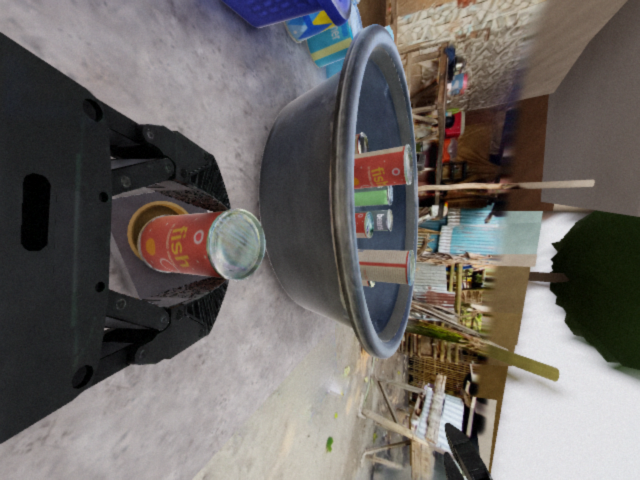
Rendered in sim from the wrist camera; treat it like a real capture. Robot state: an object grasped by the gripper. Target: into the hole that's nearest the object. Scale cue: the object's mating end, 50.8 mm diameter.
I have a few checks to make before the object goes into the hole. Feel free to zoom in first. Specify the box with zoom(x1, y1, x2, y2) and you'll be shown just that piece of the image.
zoom(100, 140, 270, 310)
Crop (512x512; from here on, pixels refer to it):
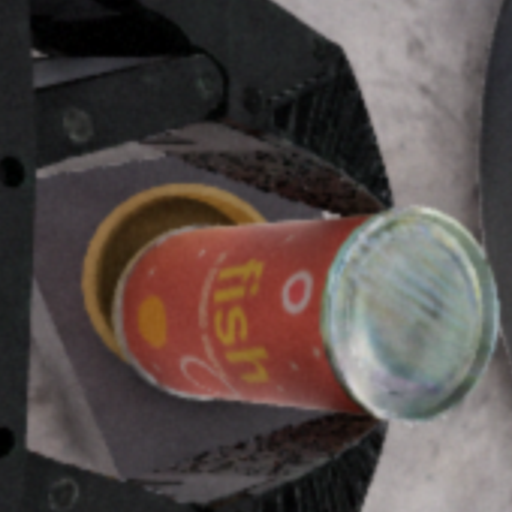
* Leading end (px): (210, 311)
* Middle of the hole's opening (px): (198, 282)
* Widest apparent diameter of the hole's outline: 188 px
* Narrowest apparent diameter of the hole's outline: 178 px
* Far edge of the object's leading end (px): (291, 311)
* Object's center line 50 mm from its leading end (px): (320, 313)
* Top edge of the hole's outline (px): (199, 193)
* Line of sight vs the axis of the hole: 29°
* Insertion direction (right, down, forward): [-0.88, -0.01, 0.48]
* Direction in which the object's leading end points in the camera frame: [-0.87, 0.00, 0.48]
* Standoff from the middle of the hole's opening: 0 mm
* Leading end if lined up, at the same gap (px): (198, 282)
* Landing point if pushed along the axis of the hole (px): (210, 311)
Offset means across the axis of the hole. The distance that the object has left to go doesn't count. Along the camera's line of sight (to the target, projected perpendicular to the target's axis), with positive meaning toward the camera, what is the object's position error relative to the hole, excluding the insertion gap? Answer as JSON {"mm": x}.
{"mm": -3}
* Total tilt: 0°
